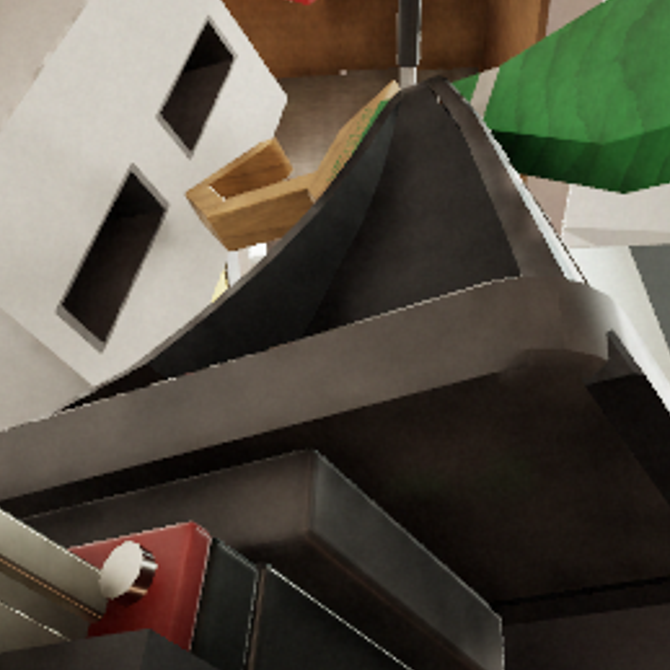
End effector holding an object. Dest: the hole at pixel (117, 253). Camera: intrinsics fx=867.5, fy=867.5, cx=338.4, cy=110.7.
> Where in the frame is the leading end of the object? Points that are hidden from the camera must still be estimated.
(194, 209)

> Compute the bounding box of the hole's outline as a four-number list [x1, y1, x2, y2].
[61, 170, 165, 344]

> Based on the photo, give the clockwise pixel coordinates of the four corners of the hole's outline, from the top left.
(130, 170), (165, 209), (103, 344), (61, 305)

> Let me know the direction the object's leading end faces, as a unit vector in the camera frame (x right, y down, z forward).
[-0.84, 0.29, 0.47]

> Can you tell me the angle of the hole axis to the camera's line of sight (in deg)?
47

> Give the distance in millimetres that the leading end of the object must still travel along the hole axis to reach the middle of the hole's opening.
3.1 mm

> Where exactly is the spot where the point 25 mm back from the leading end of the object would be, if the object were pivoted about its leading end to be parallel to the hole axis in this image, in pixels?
(322, 188)

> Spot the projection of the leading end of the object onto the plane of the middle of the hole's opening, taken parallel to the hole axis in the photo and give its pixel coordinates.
(179, 211)

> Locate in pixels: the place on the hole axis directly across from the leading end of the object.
(133, 251)

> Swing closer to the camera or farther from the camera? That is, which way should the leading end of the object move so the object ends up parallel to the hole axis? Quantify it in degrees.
1 degree closer

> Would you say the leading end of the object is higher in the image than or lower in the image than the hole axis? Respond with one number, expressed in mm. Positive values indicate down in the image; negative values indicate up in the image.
-5.1

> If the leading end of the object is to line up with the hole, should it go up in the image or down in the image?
Down

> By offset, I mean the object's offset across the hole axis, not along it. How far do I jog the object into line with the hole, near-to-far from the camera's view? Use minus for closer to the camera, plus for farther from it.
-16.0 mm

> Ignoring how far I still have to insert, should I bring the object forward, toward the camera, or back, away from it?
I should bring it forward.

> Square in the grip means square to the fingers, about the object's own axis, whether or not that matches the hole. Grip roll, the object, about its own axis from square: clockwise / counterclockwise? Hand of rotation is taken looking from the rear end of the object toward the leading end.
Clockwise

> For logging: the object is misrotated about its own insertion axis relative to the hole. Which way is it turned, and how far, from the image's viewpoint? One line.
clockwise 15 degrees

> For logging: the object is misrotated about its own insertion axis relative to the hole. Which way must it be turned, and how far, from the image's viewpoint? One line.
counterclockwise 15 degrees

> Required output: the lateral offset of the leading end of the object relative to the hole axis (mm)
16.8
